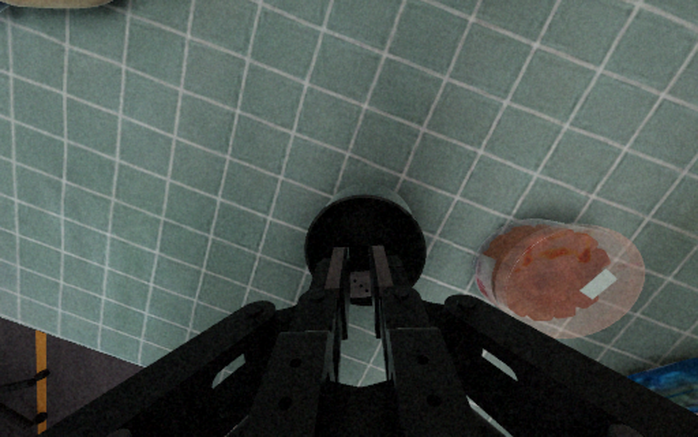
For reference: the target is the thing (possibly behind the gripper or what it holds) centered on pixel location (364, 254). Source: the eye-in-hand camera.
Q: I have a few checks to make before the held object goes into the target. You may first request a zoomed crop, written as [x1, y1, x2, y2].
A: [220, 140, 450, 370]
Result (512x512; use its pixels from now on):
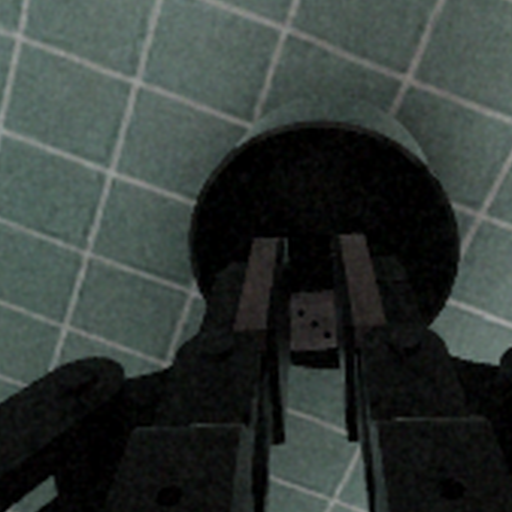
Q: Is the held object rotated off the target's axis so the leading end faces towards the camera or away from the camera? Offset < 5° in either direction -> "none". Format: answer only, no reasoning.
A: away
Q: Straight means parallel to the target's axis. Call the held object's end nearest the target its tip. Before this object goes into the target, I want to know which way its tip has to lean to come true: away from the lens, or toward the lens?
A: Toward the lens
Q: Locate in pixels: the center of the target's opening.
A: [321, 253]
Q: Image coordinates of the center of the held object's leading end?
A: [314, 316]
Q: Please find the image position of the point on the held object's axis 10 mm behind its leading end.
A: [314, 322]
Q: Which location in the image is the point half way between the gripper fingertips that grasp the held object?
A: [312, 293]
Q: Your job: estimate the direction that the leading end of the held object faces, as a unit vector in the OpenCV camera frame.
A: [0.04, 0.09, 0.99]
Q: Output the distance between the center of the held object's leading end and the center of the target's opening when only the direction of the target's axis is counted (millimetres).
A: 33.7 mm
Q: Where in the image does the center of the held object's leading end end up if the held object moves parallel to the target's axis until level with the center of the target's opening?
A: [321, 252]
